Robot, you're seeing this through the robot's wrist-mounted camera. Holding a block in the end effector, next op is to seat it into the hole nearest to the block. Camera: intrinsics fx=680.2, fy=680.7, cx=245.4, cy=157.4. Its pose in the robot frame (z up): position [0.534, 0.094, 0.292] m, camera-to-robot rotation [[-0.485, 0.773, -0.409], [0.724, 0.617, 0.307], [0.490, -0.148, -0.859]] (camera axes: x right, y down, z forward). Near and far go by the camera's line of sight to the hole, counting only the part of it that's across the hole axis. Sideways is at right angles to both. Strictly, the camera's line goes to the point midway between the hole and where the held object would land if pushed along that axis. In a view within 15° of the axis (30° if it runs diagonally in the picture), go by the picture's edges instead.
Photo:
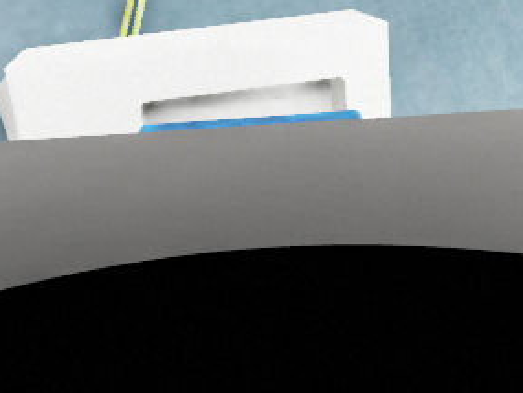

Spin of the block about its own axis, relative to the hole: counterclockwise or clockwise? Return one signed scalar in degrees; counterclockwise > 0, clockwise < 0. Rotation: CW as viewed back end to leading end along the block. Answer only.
-0.3

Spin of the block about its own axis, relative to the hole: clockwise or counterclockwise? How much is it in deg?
Clockwise, 0.3°

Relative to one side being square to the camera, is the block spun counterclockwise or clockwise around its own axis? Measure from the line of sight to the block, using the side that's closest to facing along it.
Counterclockwise

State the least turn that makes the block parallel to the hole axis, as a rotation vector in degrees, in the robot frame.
[1, -14, -1]

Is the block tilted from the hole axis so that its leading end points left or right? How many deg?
Right, 11.8°

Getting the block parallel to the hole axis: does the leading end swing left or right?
Left

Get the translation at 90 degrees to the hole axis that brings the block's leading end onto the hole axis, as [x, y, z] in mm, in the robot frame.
[-2.4, -1.6, 1.6]

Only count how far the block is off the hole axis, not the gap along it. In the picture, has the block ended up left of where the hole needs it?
Yes

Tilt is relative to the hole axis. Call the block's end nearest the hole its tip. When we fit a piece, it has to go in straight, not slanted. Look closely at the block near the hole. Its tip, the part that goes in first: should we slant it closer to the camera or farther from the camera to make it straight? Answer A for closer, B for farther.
B

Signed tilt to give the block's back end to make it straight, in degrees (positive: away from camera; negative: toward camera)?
-7.6°

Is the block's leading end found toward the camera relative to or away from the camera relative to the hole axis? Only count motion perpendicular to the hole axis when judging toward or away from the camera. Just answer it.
Away

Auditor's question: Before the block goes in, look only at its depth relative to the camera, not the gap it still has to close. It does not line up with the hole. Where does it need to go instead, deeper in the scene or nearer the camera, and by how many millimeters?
Nearer the camera, 2.7 mm

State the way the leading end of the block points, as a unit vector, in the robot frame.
[-0.74, -0.03, -0.68]

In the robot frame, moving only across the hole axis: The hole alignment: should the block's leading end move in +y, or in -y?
-y

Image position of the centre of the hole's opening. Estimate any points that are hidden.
[253, 186]

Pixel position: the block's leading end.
[257, 210]

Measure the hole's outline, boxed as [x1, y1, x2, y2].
[139, 76, 354, 289]

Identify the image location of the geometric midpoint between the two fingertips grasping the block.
[258, 253]

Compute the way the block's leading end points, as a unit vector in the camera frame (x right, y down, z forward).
[0.00, -0.49, 0.87]

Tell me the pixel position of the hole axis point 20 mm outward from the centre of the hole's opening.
[264, 210]

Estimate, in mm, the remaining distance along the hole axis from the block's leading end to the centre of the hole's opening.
12.4 mm

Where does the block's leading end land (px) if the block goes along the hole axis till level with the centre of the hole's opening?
[251, 195]

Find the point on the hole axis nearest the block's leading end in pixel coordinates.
[260, 200]

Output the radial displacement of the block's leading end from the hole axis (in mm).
3.3 mm
